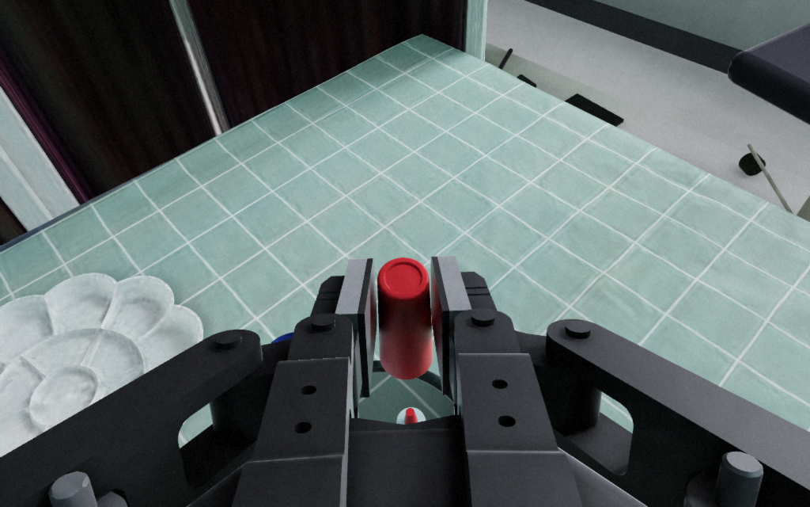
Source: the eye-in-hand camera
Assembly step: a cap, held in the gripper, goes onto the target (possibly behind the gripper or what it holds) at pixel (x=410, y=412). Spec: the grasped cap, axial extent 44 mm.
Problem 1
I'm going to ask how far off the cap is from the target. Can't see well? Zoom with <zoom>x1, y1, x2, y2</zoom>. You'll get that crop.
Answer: <zoom>320, 250, 490, 420</zoom>
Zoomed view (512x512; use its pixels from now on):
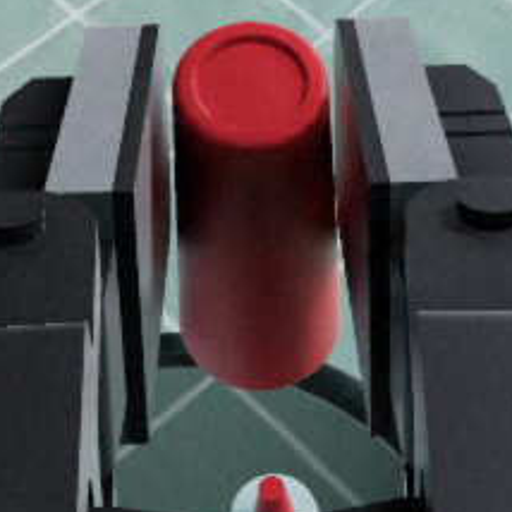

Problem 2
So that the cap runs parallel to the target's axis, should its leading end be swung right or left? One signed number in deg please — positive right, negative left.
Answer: 1.3

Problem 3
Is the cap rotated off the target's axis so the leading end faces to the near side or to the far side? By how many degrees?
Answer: 4.1 deg to the far side

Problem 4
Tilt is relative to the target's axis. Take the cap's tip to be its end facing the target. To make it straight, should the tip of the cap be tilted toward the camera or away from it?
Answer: The tip should be tilted 4.1° toward the camera.

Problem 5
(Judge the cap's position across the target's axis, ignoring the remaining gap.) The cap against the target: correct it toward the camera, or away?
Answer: toward the camera

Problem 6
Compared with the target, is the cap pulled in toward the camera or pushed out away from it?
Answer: Pushed out
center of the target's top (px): [271, 488]
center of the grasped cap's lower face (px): [260, 315]
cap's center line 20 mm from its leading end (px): [256, 222]
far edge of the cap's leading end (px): [253, 244]
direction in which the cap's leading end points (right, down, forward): [0.02, 0.60, 0.80]
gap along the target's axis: 23.9 mm
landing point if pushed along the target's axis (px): [269, 421]
